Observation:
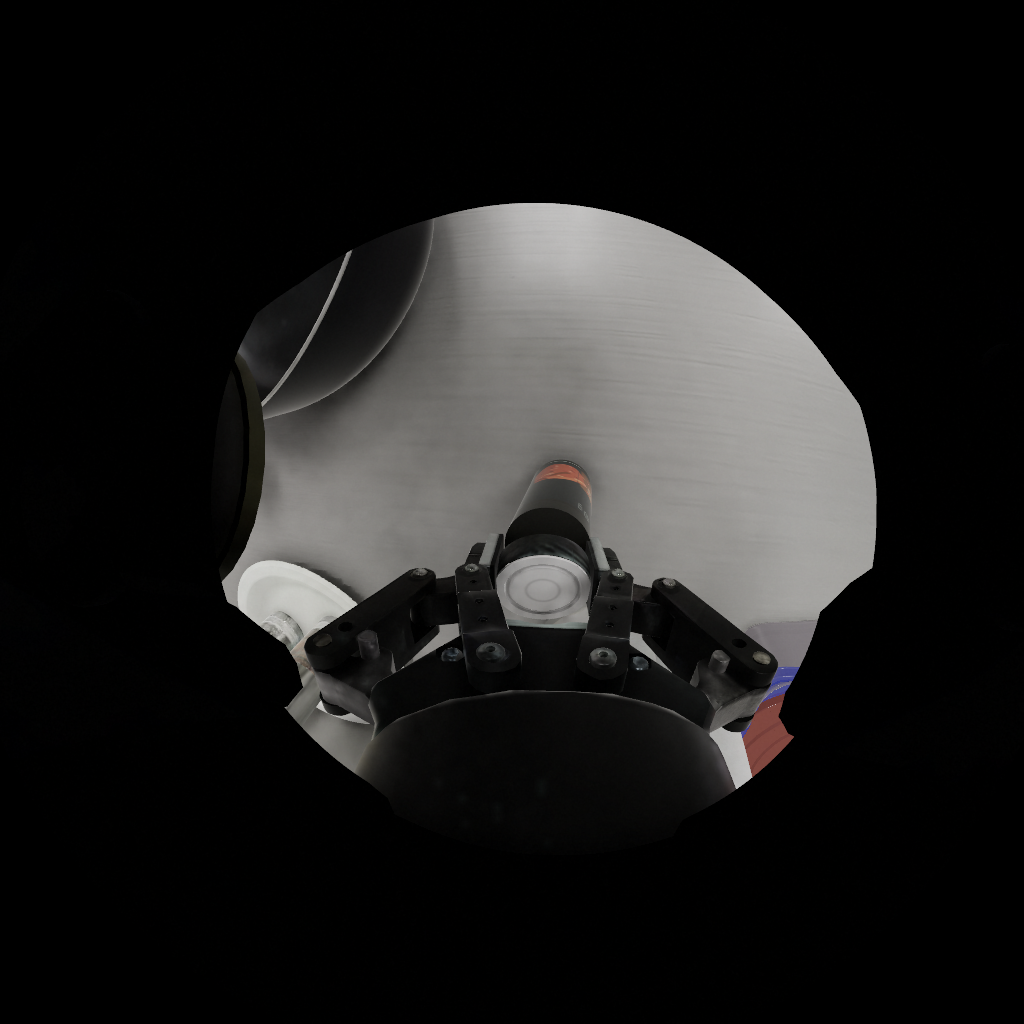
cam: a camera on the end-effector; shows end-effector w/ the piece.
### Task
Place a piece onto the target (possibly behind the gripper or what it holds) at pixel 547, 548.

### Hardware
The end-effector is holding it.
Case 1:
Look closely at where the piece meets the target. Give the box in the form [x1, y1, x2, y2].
[450, 470, 650, 670]
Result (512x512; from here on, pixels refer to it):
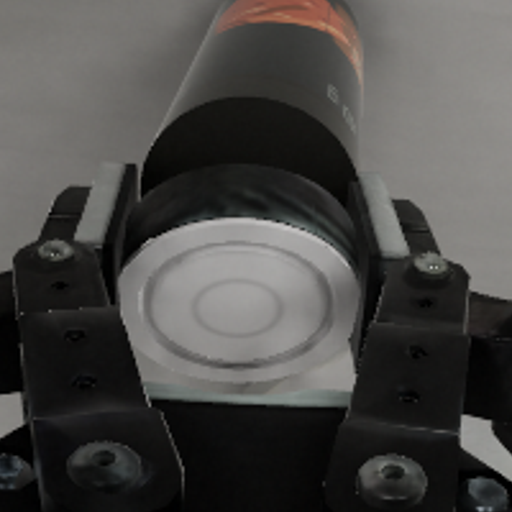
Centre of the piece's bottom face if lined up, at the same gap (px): x=241, y=233
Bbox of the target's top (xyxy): [139, 95, 360, 294]
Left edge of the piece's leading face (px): x=120, y=237
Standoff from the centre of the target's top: 12.2 mm
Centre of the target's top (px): x=249, y=200
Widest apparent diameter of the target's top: 224 px
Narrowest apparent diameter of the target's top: 197 px
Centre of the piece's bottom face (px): x=238, y=252

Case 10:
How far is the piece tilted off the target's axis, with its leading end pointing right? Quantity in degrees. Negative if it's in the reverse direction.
-9.2
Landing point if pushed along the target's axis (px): x=246, y=218
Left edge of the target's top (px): x=139, y=174
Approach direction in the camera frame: [0.19, -0.37, 0.91]

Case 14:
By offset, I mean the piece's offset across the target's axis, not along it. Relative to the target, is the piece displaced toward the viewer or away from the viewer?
Away from the viewer
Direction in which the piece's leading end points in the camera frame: [0.07, -0.62, 0.78]

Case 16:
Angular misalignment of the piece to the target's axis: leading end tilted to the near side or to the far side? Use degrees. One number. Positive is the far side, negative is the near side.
-14.8
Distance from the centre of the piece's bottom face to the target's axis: 3.6 mm
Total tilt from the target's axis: 17.4°
